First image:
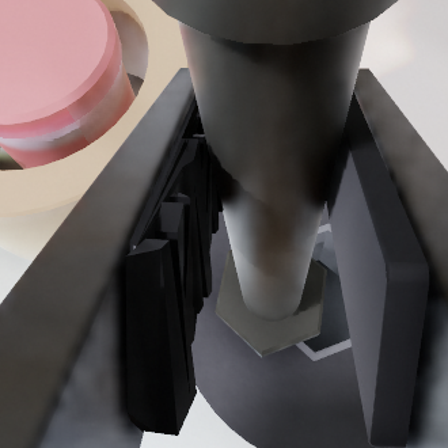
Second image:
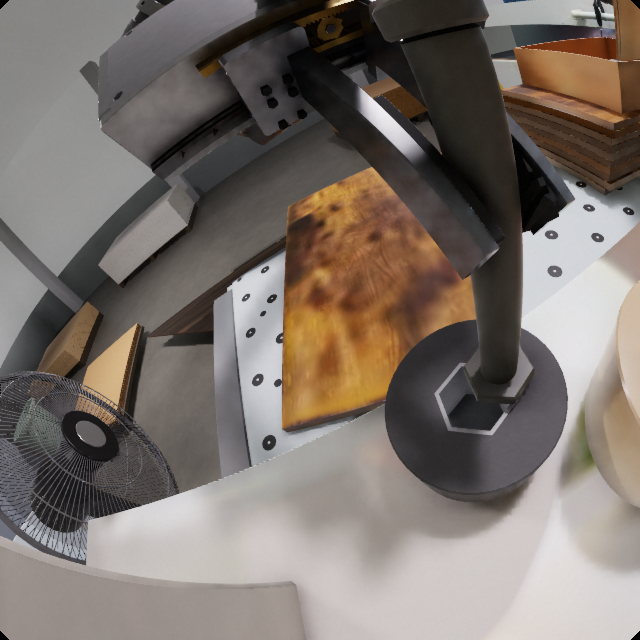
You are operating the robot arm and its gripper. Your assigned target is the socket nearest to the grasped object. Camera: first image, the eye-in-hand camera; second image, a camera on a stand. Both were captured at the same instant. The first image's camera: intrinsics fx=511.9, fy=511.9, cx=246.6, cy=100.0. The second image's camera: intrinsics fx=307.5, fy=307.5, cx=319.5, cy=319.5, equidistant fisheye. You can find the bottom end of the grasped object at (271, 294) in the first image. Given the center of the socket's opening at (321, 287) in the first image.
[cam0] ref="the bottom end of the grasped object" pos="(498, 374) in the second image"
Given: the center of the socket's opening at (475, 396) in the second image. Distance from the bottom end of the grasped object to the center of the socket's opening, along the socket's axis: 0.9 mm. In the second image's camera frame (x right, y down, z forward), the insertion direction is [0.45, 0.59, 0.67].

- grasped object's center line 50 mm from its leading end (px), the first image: (275, 245)
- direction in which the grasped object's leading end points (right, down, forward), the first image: [0.03, 0.53, 0.85]
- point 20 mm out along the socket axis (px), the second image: (474, 377)
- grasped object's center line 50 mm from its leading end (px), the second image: (497, 304)
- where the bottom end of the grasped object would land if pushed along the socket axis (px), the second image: (498, 375)
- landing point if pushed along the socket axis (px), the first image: (271, 295)
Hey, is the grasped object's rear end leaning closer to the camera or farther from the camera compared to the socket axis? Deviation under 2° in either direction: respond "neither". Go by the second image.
neither
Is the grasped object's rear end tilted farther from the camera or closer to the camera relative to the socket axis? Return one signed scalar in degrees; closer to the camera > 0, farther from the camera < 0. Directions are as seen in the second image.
-1
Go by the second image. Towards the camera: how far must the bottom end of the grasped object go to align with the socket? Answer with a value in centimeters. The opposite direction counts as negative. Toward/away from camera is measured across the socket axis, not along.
1.03
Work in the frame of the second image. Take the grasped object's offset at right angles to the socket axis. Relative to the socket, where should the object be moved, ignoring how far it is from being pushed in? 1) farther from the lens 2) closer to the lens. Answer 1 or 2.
2
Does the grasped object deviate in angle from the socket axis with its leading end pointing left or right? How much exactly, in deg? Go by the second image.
right, 1°
